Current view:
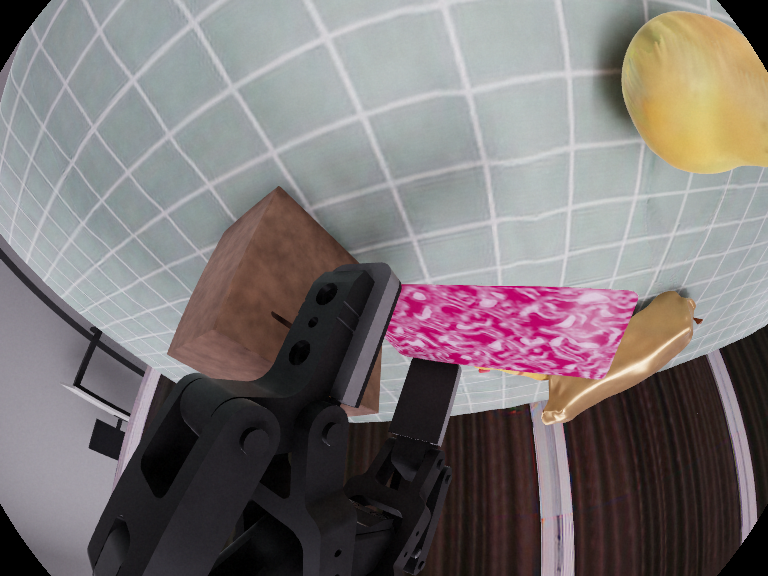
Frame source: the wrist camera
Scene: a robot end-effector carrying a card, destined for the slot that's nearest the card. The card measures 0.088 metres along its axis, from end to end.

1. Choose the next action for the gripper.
Tilt the card's back end 20° toward the top of the picture and 5° away from the viewer, pivoting on its leading end. Move the card 0.0018 m toward the bottom of the picture and 0.0064 m away from the viewer. Then slide it straight in.
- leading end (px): [371, 326]
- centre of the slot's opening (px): [321, 345]
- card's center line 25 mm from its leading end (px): [431, 332]
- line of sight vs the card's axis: 56°
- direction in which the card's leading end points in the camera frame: [-0.84, -0.03, 0.54]
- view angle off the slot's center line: 48°
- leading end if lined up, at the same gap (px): [381, 327]
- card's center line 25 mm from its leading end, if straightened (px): [430, 307]
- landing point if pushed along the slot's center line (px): [311, 344]
